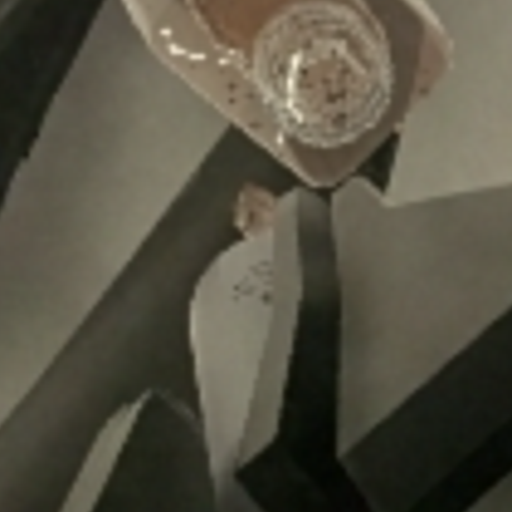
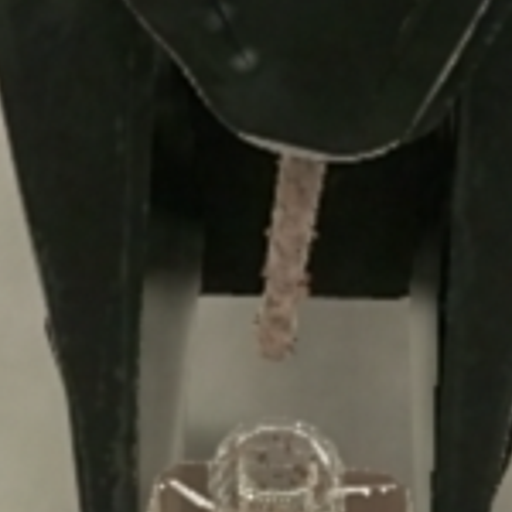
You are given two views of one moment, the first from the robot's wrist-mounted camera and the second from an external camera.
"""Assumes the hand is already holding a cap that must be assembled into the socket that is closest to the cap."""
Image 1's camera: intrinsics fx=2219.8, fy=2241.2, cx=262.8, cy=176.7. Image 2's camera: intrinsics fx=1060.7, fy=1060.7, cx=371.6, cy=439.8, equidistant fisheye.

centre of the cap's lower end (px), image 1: (252, 199)
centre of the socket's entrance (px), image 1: (332, 90)
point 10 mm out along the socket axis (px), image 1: (361, 132)
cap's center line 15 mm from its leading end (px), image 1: (268, 264)
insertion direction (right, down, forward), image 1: [-0.22, -0.39, 0.90]
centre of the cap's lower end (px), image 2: (275, 355)
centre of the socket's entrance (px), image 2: (277, 458)
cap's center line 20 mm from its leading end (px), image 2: (305, 169)
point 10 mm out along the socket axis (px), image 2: (275, 373)
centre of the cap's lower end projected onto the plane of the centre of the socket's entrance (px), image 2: (275, 363)
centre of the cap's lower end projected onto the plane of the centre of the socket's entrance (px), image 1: (250, 194)
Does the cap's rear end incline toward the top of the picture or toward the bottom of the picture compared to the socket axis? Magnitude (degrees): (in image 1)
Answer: up, 3°
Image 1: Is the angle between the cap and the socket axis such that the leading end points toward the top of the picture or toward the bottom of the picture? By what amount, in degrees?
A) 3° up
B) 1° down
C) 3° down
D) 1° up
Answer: C
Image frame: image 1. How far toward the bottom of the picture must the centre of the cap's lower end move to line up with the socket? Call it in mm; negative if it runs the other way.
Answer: -9.2
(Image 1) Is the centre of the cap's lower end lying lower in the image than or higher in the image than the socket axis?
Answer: lower
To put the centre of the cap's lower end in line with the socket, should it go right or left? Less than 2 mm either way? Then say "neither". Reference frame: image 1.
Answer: right
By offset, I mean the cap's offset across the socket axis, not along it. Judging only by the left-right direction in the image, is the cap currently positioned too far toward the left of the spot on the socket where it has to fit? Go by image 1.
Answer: Yes
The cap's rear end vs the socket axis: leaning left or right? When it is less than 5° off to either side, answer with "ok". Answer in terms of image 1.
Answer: left
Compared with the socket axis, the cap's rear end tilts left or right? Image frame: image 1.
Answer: left
